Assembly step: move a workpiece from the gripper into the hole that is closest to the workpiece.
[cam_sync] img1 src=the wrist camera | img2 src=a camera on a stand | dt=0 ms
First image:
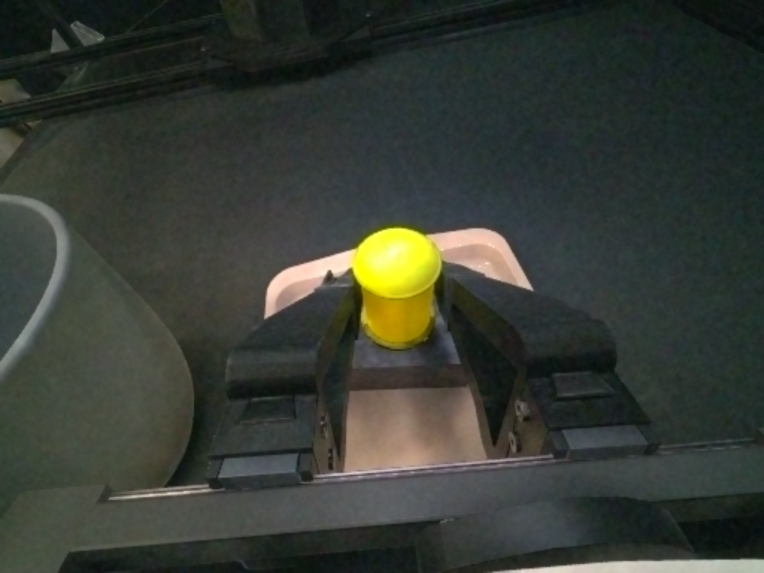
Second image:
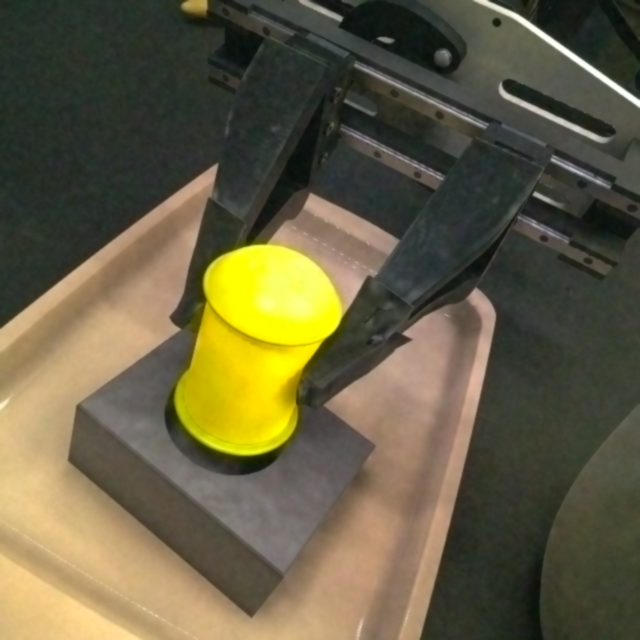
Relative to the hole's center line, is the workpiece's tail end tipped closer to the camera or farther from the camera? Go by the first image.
closer

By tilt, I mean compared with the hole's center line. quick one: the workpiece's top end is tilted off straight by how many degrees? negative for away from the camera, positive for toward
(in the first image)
+2°

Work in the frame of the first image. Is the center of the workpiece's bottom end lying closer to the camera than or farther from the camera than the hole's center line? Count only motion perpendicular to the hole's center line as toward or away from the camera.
closer

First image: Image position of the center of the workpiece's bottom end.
[398, 315]

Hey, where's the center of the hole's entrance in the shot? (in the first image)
[398, 317]

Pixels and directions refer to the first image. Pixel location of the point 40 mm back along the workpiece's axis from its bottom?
[396, 262]

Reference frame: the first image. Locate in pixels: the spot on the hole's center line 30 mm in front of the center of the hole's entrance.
[392, 279]

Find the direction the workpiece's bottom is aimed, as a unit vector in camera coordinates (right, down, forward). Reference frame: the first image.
[0.05, 0.57, 0.82]

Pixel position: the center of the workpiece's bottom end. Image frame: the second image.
[237, 404]

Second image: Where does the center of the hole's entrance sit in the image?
[228, 418]

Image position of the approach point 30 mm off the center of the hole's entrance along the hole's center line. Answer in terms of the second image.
[259, 349]

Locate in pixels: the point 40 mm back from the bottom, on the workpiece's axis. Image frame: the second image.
[273, 296]

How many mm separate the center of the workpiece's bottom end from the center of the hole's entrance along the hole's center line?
4.5 mm

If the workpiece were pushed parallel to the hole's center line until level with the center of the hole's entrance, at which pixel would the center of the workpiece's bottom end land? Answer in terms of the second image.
[232, 414]

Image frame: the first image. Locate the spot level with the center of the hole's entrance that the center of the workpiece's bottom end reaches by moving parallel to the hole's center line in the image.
[399, 320]
